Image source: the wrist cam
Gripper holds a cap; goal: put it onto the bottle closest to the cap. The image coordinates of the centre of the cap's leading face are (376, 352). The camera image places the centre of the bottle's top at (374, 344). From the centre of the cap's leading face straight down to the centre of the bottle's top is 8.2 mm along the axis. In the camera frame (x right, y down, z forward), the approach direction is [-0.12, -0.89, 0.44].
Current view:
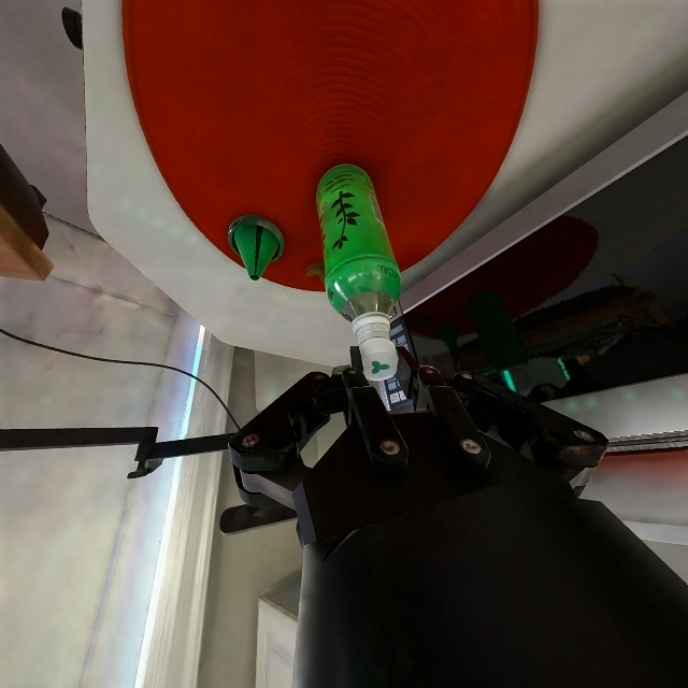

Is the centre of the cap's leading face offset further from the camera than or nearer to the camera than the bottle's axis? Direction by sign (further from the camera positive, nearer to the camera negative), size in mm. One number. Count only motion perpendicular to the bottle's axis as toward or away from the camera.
-1.8
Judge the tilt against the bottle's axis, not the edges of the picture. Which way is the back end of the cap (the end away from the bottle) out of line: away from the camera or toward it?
Toward it
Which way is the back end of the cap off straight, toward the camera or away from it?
Toward the camera, by 27°.
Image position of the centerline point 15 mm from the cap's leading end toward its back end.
(378, 366)
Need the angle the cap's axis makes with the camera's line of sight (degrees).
41 deg
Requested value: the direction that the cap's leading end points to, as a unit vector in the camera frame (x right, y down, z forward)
[-0.02, -0.61, 0.79]
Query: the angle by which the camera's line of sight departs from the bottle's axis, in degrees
65 deg
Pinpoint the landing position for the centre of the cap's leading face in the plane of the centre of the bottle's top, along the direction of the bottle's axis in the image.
(374, 343)
